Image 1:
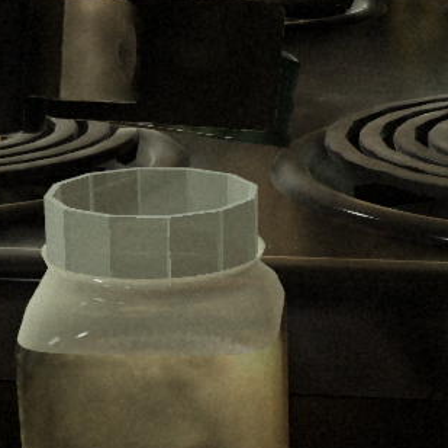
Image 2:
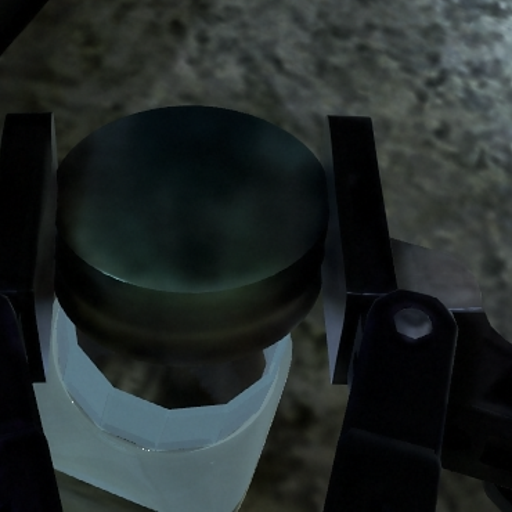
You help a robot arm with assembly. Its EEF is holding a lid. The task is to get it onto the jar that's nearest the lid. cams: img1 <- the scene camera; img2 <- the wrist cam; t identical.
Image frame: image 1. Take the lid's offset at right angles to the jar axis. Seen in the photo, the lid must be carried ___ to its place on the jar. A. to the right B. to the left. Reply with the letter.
B
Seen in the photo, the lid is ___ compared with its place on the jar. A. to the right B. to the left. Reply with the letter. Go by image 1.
A
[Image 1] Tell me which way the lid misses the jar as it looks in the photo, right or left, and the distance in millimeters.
Right, 3 millimeters
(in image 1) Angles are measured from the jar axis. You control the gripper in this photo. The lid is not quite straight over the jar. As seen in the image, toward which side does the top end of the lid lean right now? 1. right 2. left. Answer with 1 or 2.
1
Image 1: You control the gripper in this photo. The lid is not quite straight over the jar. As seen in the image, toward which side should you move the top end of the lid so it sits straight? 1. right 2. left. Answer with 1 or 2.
2
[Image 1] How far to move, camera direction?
1 mm toward the camera.
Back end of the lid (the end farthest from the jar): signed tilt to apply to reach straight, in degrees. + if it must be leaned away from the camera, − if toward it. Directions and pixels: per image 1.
-12°
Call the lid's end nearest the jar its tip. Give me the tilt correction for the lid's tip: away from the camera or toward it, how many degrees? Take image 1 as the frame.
Away from the camera, 12°
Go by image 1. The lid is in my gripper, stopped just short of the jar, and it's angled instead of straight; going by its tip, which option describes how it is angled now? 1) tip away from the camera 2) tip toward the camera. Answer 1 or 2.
2
